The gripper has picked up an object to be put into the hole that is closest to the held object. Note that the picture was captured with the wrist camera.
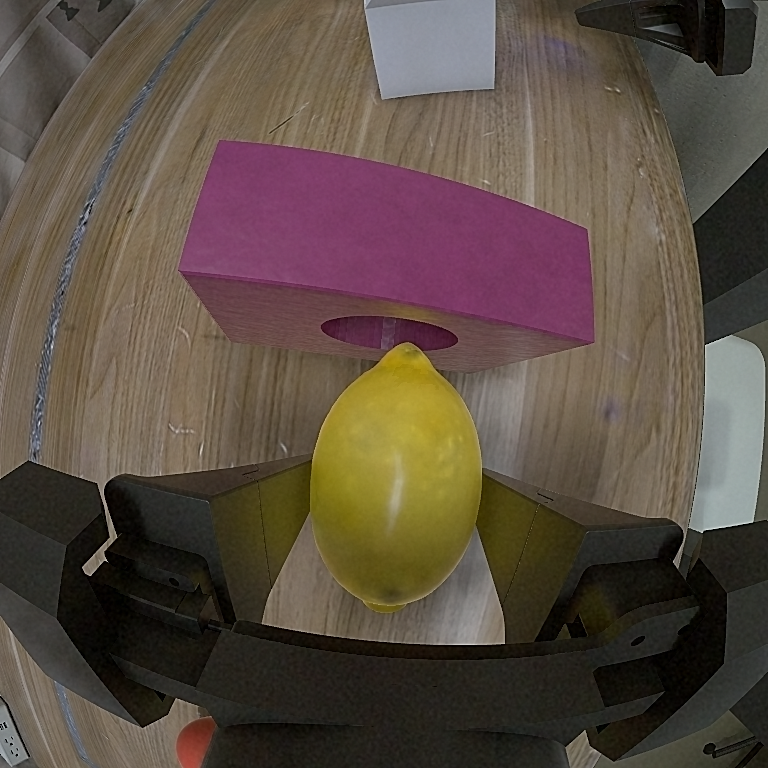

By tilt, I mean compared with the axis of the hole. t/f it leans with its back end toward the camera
false
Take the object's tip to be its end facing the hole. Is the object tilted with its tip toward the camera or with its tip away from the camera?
It's tilted 9° with its tip toward the camera.
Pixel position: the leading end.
(407,342)
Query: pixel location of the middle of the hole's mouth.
(389,336)
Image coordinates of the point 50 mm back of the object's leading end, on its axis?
(395,490)
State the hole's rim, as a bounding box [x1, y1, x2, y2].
[320, 315, 458, 351]
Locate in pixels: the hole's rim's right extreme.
(457,342)
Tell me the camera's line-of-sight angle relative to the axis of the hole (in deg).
77 degrees
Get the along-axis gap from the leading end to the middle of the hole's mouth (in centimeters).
0.1 cm
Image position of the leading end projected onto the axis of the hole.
(388,338)
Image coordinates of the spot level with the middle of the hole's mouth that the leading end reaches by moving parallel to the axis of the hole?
(407,339)
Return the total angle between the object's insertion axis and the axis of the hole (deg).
9 degrees
